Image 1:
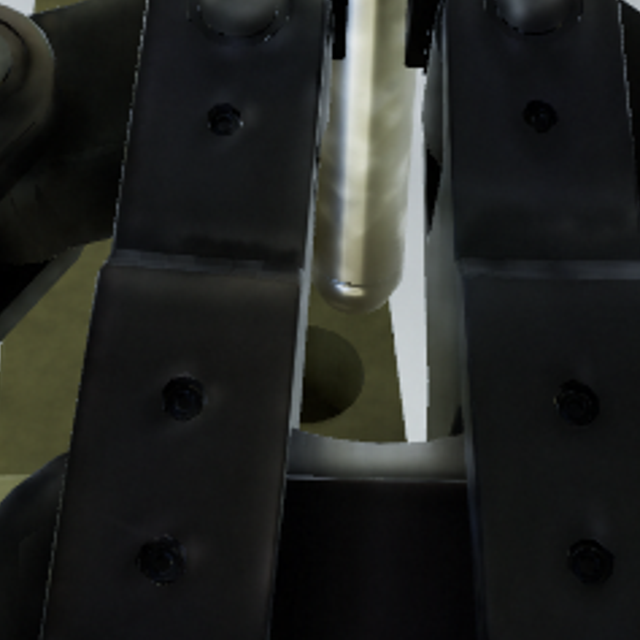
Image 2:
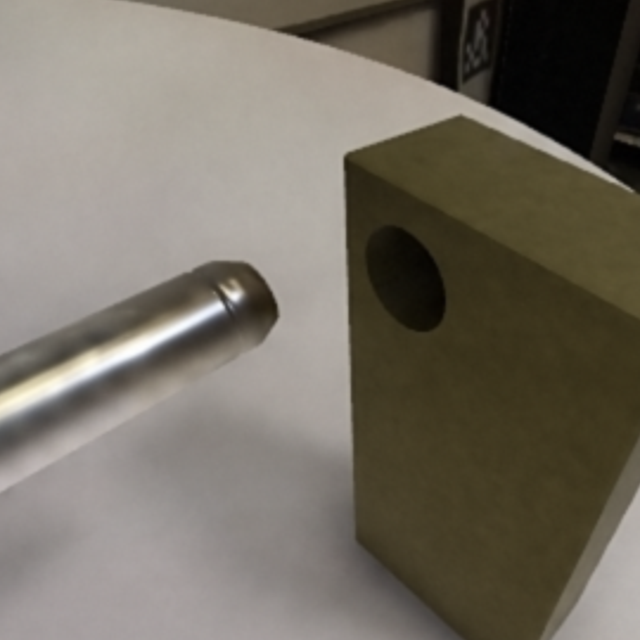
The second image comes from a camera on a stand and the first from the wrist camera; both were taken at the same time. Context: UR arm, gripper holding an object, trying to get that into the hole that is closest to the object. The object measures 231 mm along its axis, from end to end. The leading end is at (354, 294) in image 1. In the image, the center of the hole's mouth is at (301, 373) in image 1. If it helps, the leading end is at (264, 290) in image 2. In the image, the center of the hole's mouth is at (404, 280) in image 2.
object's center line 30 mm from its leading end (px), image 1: (366, 94)
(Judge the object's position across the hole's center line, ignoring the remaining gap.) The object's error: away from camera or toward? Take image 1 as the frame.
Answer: Toward the camera.
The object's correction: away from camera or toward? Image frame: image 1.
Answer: Away from the camera.
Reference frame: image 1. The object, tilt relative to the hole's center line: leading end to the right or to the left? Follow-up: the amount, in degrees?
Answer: left, 1°
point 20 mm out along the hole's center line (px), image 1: (302, 258)
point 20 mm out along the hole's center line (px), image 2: (283, 347)
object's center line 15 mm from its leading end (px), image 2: (139, 346)
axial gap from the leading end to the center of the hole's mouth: 17.7 mm
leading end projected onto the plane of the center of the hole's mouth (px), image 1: (351, 395)
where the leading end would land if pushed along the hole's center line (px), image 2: (374, 238)
